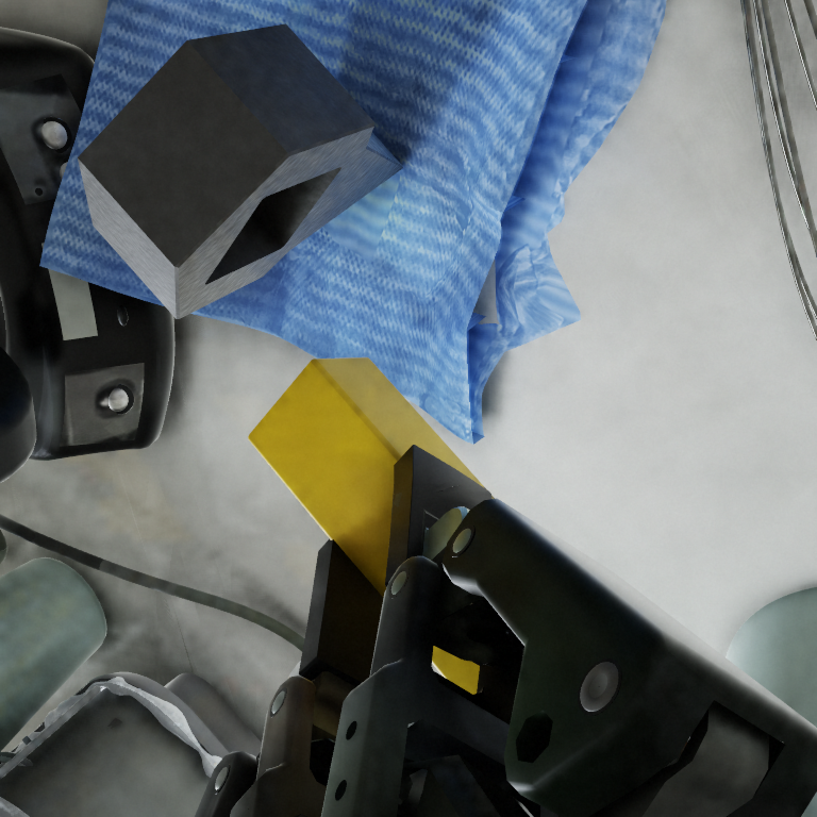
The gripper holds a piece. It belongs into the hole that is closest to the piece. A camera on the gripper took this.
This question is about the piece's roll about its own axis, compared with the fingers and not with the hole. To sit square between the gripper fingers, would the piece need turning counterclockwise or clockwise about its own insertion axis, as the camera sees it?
Counterclockwise
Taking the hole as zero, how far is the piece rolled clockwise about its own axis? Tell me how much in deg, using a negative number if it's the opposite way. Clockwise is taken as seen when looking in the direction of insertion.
+19
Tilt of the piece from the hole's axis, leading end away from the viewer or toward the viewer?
Away
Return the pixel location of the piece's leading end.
(308, 395)
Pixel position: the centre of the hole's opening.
(274, 225)
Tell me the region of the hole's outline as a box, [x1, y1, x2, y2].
[203, 165, 343, 286]
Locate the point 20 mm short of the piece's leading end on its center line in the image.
(360, 455)
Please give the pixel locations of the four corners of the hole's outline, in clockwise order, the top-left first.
(263, 197), (343, 165), (283, 247), (203, 286)
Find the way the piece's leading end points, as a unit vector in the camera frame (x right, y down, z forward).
[-0.64, -0.72, 0.26]
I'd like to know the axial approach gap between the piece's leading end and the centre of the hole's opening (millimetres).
37
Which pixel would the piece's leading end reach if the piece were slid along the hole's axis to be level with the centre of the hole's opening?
(208, 282)
